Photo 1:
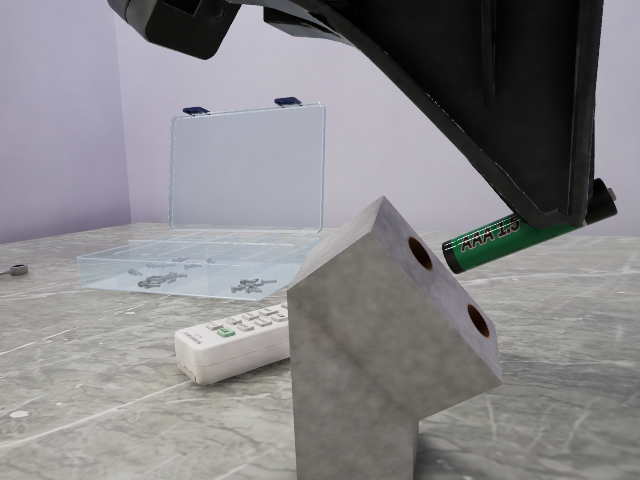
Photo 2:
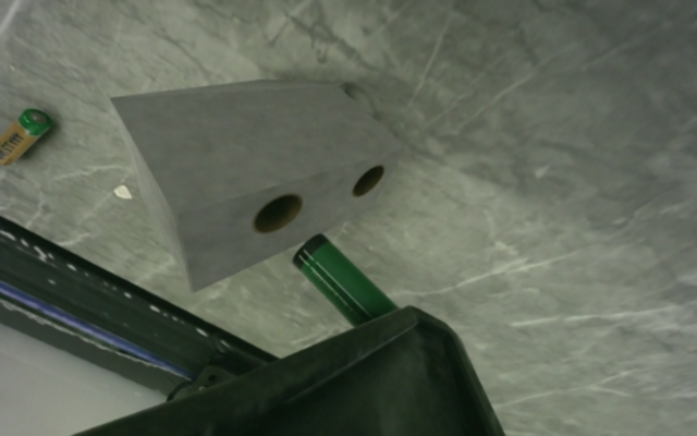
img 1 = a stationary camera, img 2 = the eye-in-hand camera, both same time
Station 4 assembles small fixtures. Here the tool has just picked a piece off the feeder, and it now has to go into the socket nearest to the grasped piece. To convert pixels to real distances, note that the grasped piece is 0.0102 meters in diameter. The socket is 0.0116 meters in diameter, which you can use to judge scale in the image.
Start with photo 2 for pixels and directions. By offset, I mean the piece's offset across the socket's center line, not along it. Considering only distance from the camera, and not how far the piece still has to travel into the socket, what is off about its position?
It is too far from the camera

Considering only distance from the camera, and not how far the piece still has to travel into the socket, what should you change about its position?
Move it closer to the camera

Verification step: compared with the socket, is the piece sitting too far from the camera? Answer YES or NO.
YES

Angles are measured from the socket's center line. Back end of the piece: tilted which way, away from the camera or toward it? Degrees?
Away from the camera, 6°

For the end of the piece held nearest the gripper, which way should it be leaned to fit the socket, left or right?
left

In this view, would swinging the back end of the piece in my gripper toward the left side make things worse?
No

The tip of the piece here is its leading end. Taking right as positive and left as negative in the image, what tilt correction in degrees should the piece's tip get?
8°
